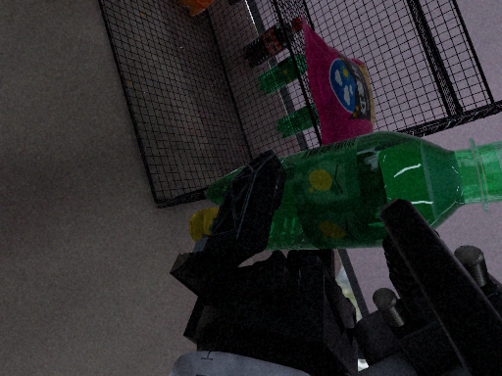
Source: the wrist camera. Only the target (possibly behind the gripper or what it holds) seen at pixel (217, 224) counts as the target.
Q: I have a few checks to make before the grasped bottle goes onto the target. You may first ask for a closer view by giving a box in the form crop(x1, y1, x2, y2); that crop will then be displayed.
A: crop(170, 80, 410, 320)
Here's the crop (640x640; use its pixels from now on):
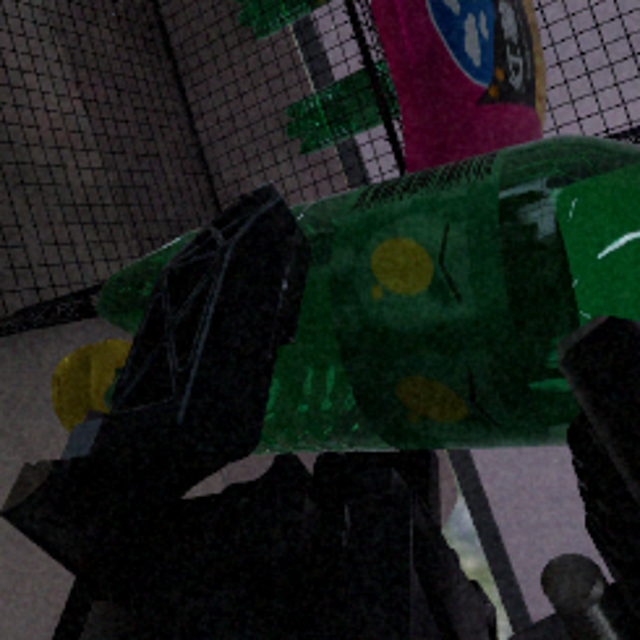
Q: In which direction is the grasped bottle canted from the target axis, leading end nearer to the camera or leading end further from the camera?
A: Further
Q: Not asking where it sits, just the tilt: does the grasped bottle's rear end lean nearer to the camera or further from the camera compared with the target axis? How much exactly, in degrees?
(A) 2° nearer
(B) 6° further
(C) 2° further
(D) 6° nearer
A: A
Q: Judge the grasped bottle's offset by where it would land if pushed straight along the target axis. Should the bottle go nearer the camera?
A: No
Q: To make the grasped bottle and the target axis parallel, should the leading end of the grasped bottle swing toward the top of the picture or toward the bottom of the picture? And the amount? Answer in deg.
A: Down, 7°
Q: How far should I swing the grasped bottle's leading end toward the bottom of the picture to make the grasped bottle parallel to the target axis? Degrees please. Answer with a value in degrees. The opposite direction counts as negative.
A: 7
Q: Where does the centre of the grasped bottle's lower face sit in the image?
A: [157, 350]
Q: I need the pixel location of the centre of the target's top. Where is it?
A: [127, 384]
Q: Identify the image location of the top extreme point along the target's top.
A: [114, 338]
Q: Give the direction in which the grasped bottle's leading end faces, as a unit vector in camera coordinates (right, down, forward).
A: [-0.80, 0.16, 0.58]
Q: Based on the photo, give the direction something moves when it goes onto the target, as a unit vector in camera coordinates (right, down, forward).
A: [-0.78, 0.28, 0.55]
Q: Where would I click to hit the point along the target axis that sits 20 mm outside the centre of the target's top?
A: [177, 370]
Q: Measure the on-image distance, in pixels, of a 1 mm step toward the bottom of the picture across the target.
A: 3.4
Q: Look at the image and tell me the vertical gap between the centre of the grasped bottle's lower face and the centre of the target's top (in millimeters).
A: 21.0 mm
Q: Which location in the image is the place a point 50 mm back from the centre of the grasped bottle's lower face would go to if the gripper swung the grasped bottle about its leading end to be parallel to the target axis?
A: [313, 301]
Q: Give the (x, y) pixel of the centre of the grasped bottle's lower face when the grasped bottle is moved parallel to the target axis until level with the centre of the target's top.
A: [104, 366]
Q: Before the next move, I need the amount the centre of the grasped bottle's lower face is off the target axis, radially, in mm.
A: 10.0 mm
